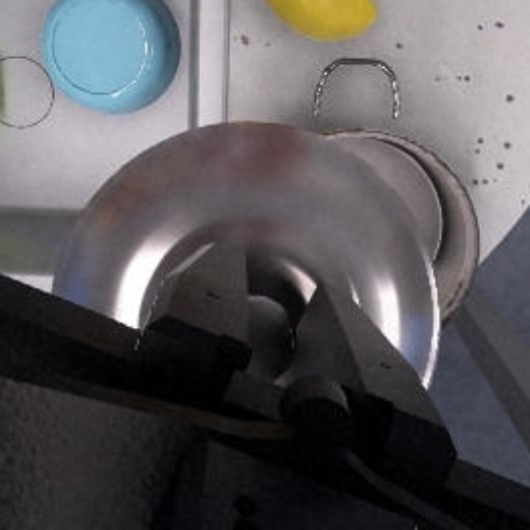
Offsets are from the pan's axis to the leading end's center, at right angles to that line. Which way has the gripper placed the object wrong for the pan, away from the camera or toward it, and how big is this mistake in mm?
Toward the camera, 19 mm.
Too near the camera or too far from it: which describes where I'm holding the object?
Too near the camera.
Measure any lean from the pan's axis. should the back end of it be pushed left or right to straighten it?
left
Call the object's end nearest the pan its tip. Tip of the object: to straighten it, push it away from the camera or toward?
Toward
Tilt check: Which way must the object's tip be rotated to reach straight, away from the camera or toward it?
The tip must be rotated 11° toward the camera.
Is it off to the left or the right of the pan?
left
